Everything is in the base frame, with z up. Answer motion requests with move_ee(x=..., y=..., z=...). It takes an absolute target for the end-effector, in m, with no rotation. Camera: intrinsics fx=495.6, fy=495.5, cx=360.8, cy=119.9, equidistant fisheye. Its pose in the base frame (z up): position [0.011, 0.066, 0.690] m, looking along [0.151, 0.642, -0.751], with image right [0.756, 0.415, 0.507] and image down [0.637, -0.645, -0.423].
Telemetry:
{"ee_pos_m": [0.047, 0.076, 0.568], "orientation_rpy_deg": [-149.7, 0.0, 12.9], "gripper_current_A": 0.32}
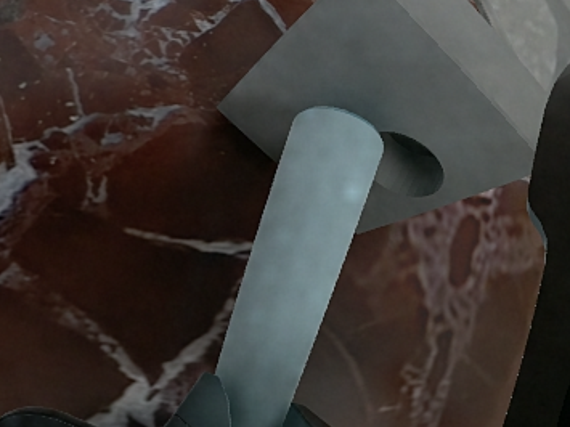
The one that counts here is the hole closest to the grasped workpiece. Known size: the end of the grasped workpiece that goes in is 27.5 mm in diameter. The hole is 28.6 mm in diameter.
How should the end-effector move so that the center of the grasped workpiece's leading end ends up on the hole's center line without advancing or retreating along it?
move_ee(x=0.069, y=0.076, z=0.567)
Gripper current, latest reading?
0.32 A
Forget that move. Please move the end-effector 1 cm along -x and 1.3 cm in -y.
move_ee(x=0.037, y=0.063, z=0.568)
